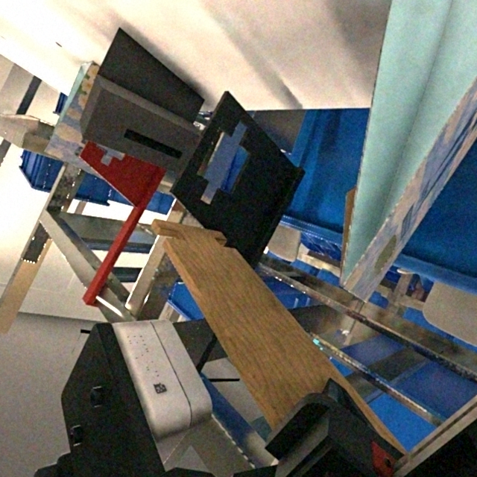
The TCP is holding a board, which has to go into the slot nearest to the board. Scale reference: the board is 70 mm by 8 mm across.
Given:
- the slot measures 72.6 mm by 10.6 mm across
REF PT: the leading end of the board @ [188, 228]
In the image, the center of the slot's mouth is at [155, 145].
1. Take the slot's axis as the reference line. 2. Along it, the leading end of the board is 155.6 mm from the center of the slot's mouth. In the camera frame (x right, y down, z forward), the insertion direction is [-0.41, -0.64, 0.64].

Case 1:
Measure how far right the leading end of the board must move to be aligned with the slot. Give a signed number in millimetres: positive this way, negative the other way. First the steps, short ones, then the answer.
Leading end at [188, 228], slot at [155, 145]
Gap along the axis ≈ 155.6 mm
Pushed straight in, it lands at [147, 146]
Its miss has a component of 7.0 px left
Scale that way ≈ 0.85 px/mm
Offset = 7.0 / 0.85 = 8.2 mm
=> 8.2
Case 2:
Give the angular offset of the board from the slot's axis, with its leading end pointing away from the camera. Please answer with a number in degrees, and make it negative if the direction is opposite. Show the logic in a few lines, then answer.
If it were straight, the board would be seen about 44° from end-on
It's seen about 44° from end-on
Its back end leans 44 - 44 = 0°
=> 0
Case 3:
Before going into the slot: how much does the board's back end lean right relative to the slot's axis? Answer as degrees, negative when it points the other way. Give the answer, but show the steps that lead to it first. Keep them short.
Leading end at [188, 228]
50 mm back along its center line: [216, 266]
If it were straight, that would be at [209, 270]
The difference has a component of 8.1 px right
At about 1.36 px/mm, that's 8.1 / 1.36 = 6.0 mm
Its back end leans asin(6.0 / 50) = 7° that way, so its leading end points left
=> 7
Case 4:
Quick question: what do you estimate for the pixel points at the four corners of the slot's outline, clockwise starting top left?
[127, 128], [183, 152], [179, 159], [123, 136]
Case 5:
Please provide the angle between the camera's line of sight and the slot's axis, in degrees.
28
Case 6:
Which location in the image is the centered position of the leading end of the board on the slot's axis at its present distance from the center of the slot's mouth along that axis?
[198, 226]
